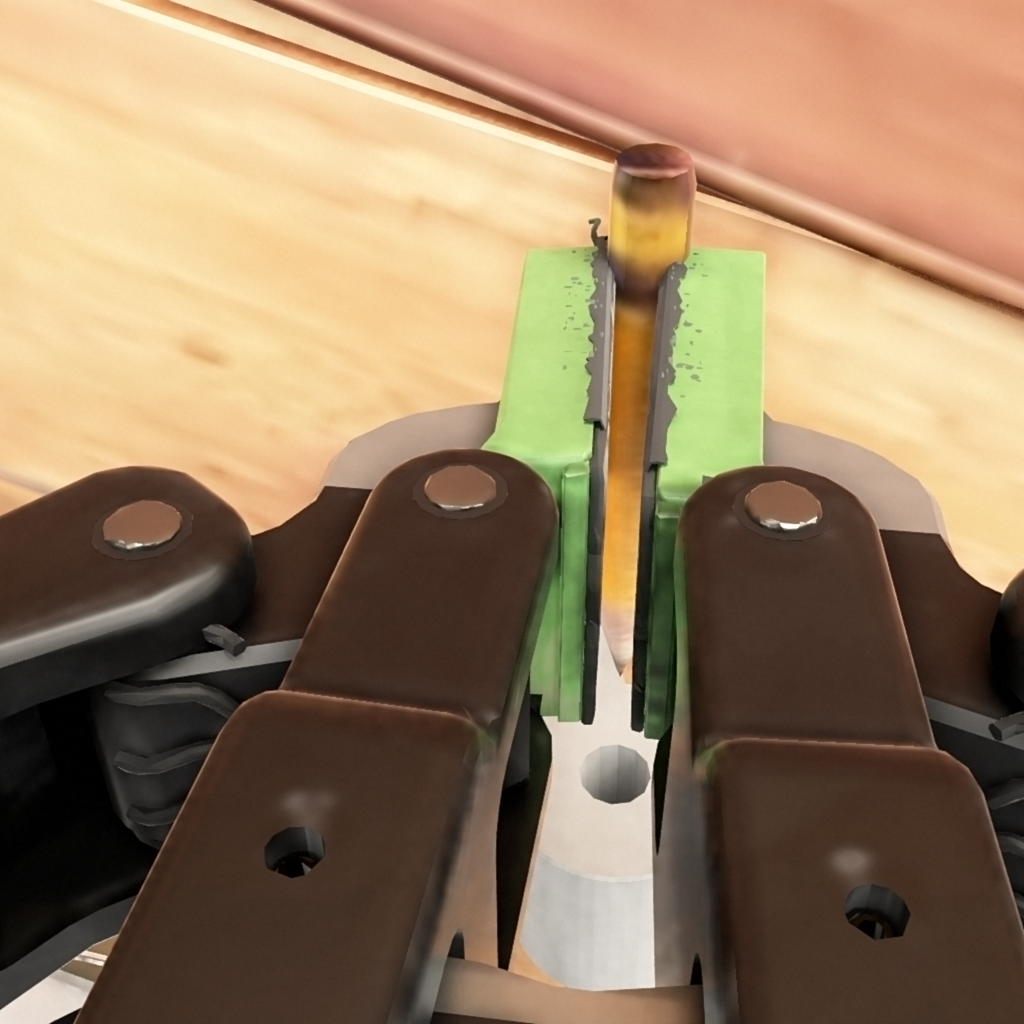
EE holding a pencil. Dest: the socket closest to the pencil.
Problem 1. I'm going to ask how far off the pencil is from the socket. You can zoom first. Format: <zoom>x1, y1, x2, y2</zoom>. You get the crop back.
<zoom>430, 470, 820, 860</zoom>
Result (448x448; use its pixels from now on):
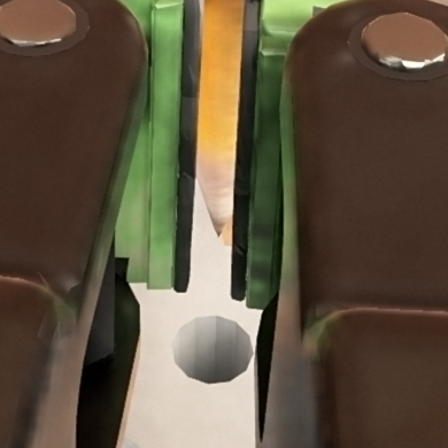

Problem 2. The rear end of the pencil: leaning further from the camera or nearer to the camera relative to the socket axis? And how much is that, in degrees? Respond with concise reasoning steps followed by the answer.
If it were straight, the pencil would be seen about 38° from end-on
It's seen about 39° from end-on
Its rear end leans 39 - 38 = 1° further from the camera, so its leading end points nearer to the camera
Answer: 1° further

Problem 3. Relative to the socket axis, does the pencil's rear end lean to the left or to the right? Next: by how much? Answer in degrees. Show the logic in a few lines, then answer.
Leading end at (218, 237)
30 mm back along its center line: (231, 28)
If it were straight, that would be at (226, 32)
The difference has a component of 5.1 px to the right
At about 11.06 px/mm, that's 5.1 / 11.06 = 0.5 mm
Its rear end leans asin(0.5 / 30) = 1° that way, so its leading end points to the left
Answer: 1° right

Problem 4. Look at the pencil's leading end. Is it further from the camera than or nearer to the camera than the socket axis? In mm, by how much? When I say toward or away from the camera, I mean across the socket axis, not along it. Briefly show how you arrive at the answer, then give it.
Leading end at (218, 237), socket at (212, 349)
Gap along the axis ≈ 9.6 mm
Pushed straight in, it lands at (216, 292)
Its miss has a component of 57.1 px further from the camera
Scale that way ≈ 7.71 px/mm
Offset = 57.1 / 7.71 = 7.4 mm
Answer: 7.4 mm further
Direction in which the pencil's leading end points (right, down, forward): [0.02, 0.73, 0.69]
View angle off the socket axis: 34°
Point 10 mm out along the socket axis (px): (214, 293)
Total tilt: 1°
